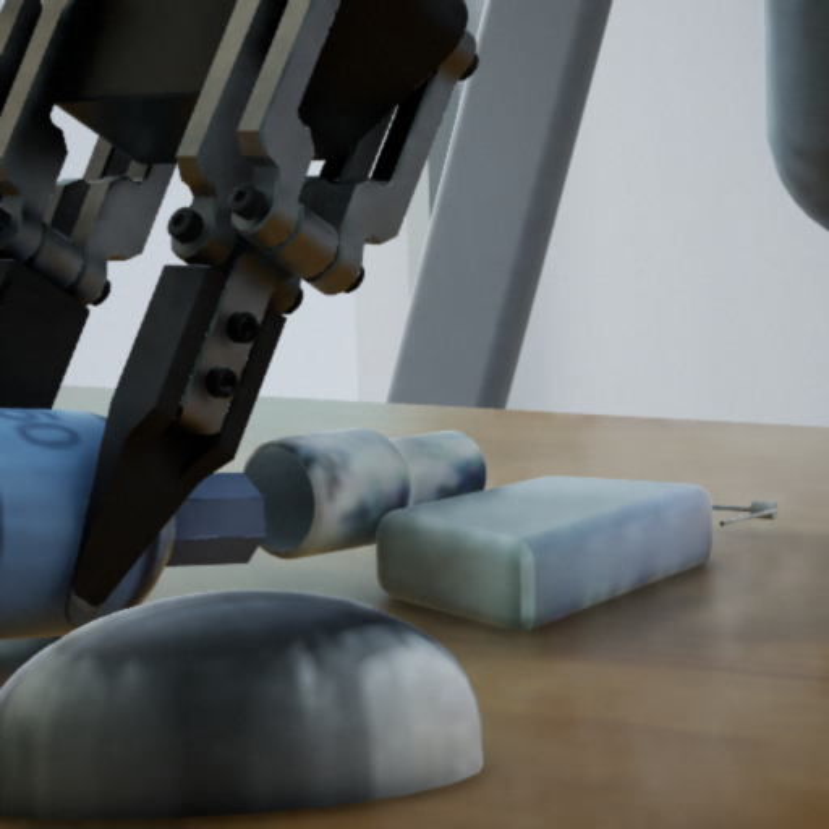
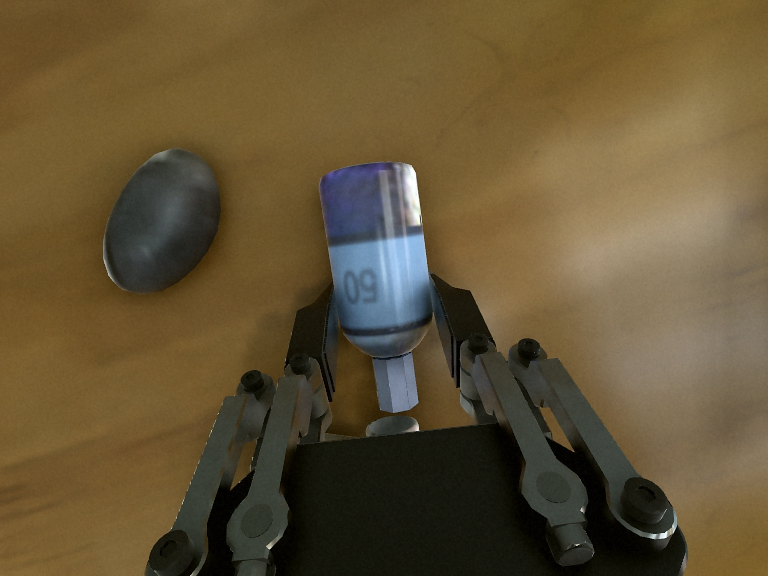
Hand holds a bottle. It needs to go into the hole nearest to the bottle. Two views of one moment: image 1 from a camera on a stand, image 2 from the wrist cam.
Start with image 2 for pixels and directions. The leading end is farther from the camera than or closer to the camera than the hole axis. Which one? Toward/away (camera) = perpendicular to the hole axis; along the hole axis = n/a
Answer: farther
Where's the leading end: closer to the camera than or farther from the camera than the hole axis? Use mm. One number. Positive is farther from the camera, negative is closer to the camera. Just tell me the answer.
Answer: 2.8
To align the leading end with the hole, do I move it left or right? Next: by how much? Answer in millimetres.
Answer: left, 3.9 mm
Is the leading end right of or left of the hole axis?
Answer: right
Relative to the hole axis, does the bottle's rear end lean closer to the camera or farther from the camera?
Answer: closer
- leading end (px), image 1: (232, 518)
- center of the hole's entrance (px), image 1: (277, 499)
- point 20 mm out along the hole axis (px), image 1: (196, 512)
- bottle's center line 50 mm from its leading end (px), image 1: (18, 523)
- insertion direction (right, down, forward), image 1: [0.68, -0.09, 0.73]
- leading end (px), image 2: (398, 403)
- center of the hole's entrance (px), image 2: (391, 424)
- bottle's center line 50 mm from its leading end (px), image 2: (382, 287)
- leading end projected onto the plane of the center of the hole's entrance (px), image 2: (400, 420)
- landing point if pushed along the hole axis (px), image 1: (263, 513)
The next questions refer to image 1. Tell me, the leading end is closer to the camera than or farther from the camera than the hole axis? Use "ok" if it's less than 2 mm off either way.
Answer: farther
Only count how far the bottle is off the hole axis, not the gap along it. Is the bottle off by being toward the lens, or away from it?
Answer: Away from the lens, 4.3 mm.
